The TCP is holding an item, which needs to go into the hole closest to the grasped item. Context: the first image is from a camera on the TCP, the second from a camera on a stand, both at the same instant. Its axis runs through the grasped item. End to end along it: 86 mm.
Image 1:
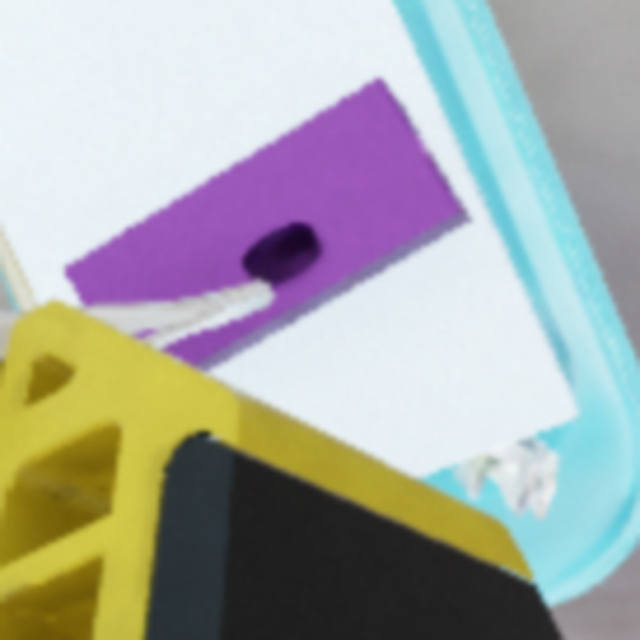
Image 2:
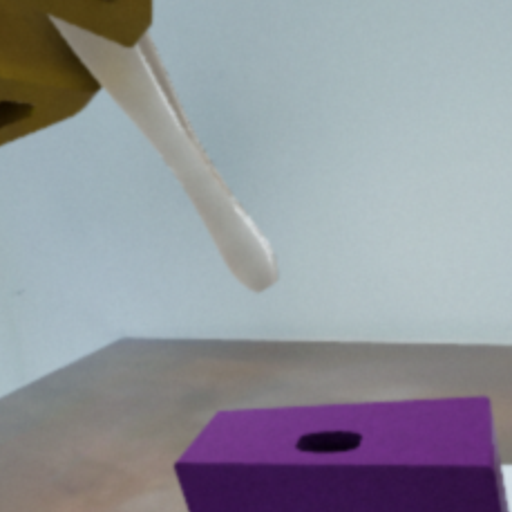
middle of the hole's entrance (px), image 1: (281, 255)
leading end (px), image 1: (259, 296)
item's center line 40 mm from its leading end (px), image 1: (45, 360)
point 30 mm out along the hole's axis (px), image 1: (240, 253)
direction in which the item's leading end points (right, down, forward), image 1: [0.54, -0.14, 0.83]
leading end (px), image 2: (268, 287)
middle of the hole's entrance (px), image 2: (328, 441)
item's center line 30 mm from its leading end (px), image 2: (148, 98)
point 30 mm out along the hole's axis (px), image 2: (278, 250)
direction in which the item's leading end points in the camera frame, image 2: [0.53, 0.85, -0.01]
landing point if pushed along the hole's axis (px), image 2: (313, 458)
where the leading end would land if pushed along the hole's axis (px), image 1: (294, 292)
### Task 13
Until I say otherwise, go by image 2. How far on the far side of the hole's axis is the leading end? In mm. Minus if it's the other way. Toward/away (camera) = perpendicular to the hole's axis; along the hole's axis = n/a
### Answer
-4
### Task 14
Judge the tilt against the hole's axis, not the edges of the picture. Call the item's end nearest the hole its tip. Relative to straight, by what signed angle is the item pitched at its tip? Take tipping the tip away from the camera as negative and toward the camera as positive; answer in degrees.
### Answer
+10°
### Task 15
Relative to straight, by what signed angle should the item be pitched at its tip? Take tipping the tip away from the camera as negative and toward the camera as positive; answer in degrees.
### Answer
-10°
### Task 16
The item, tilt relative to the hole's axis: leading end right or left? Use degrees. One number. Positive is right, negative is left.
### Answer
17
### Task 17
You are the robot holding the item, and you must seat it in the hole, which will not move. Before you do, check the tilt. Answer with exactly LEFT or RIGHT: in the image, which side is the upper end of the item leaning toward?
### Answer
LEFT
